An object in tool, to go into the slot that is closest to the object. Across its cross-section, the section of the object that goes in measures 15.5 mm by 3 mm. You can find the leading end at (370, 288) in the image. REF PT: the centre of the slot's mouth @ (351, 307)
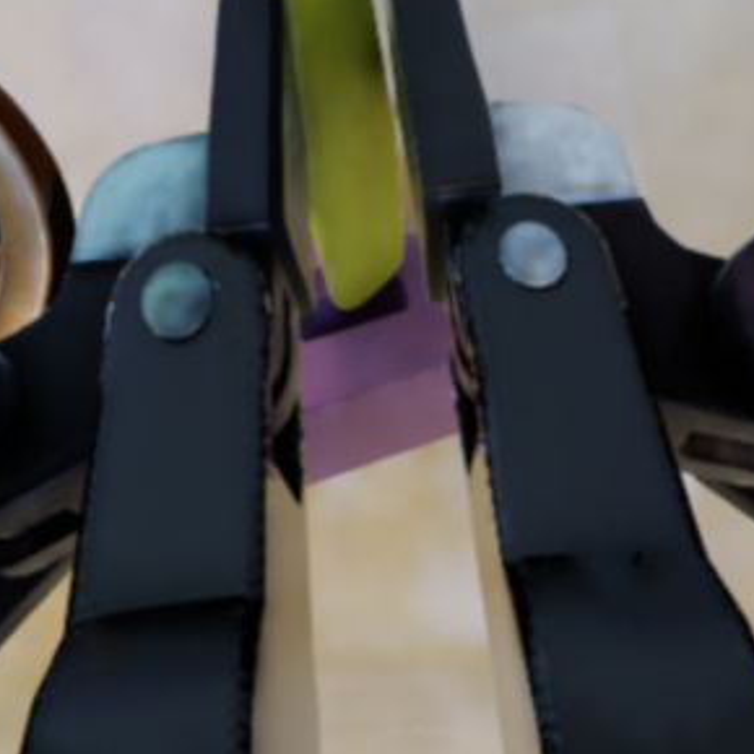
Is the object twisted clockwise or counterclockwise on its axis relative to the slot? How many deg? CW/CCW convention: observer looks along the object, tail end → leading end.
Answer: Counterclockwise, 28°
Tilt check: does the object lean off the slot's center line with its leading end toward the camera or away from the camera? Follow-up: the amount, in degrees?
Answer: Toward, 3°
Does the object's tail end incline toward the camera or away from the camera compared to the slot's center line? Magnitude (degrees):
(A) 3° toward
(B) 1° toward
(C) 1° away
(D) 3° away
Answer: D
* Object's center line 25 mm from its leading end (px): (354, 183)
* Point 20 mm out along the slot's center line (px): (337, 238)
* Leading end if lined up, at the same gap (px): (347, 289)
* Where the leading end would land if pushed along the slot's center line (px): (373, 306)
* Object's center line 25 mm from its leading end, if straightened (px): (354, 192)
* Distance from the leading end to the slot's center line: 4 mm
